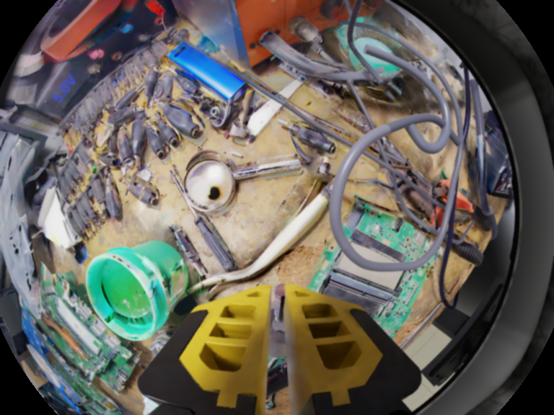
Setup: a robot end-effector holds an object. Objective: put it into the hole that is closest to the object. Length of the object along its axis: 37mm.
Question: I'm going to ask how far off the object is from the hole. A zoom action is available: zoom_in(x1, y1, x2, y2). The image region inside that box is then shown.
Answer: zoom_in(240, 250, 340, 350)
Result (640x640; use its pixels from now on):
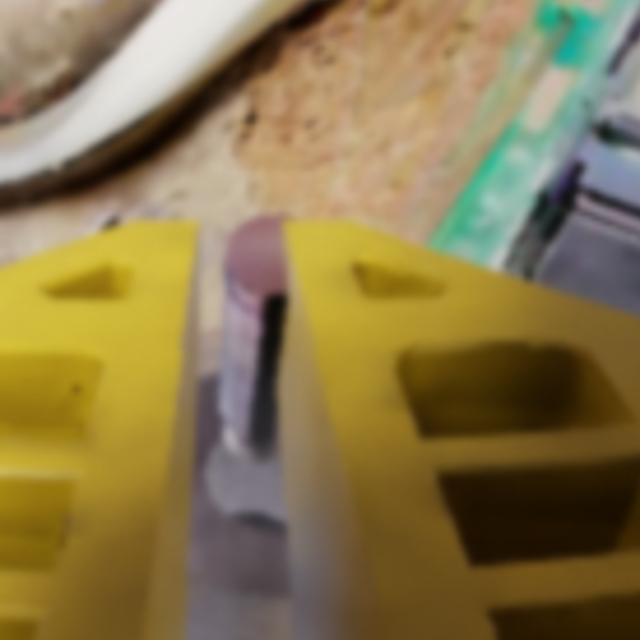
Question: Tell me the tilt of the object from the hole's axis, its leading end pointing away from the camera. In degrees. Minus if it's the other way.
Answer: +5
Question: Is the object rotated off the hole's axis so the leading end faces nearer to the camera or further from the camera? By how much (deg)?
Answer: 5° further
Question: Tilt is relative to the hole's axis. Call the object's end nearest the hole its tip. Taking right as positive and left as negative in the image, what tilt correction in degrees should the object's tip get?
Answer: -3°
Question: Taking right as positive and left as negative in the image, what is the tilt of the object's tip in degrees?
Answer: 3°
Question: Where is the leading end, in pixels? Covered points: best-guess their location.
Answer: (257, 456)
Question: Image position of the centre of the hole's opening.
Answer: (270, 475)
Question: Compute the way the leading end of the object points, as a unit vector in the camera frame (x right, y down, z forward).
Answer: [-0.02, 0.81, 0.59]
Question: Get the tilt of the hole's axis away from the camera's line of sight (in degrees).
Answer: 26
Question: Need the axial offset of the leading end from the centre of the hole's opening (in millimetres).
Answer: 4.0
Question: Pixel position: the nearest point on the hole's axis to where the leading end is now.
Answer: (275, 456)
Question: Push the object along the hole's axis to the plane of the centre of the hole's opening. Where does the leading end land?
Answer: (252, 474)
